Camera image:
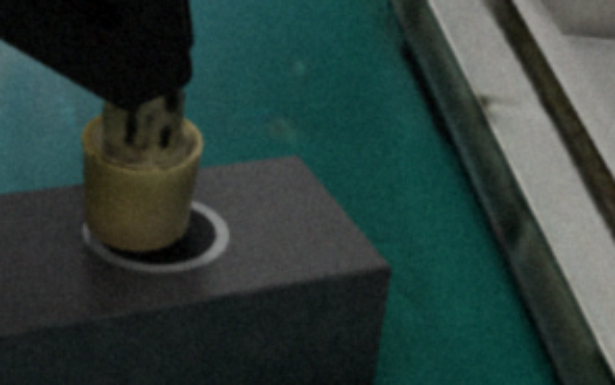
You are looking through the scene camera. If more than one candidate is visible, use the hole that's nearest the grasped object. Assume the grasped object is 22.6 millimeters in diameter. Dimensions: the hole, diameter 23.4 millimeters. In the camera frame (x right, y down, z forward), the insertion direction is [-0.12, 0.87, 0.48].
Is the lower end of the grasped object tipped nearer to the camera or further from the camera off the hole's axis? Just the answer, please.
Further

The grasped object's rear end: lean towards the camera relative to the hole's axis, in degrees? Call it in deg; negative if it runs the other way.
5

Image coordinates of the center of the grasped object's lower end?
(136, 220)

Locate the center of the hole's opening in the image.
(156, 231)

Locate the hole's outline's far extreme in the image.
(158, 200)

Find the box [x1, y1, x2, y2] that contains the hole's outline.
[96, 200, 215, 264]

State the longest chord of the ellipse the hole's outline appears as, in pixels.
120

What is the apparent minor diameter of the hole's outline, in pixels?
64

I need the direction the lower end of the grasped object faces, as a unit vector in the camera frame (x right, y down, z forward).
[-0.14, 0.82, 0.55]

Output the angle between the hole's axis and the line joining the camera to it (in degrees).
57

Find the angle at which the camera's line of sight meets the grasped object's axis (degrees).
52

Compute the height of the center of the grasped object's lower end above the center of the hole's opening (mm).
2

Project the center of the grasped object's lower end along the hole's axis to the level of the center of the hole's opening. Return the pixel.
(136, 229)

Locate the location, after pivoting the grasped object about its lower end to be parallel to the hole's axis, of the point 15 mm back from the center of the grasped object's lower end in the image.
(141, 153)

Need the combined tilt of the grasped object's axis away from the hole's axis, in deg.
5
